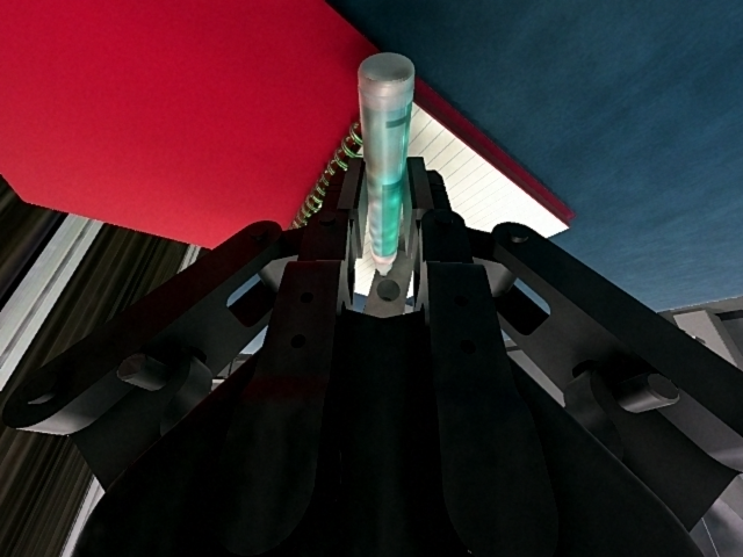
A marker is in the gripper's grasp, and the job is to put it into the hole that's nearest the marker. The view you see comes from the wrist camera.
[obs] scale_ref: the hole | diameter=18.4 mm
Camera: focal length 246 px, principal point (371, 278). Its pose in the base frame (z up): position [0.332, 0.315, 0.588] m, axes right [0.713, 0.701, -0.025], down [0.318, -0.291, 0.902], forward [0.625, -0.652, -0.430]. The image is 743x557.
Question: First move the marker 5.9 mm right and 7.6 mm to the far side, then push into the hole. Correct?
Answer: Not yet. That move goes the wrong way. Swing the marker's tail end 4.3 degrees right, pivoting on its leading end. Shift the marker 5.9 mm right and 7.6 mm to the near side. Then slide it straight in.
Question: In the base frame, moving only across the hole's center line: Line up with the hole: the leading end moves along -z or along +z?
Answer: +z
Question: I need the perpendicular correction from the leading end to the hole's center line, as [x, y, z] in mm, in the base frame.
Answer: [3.2, 2.9, 8.6]
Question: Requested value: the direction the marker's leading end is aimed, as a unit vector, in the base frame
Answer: [0.73, -0.69, 0.01]
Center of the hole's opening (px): (388, 290)
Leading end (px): (383, 276)
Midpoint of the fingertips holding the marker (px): (385, 188)
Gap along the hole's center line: 6.3 mm
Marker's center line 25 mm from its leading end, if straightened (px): (386, 260)
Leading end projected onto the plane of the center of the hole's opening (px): (382, 280)
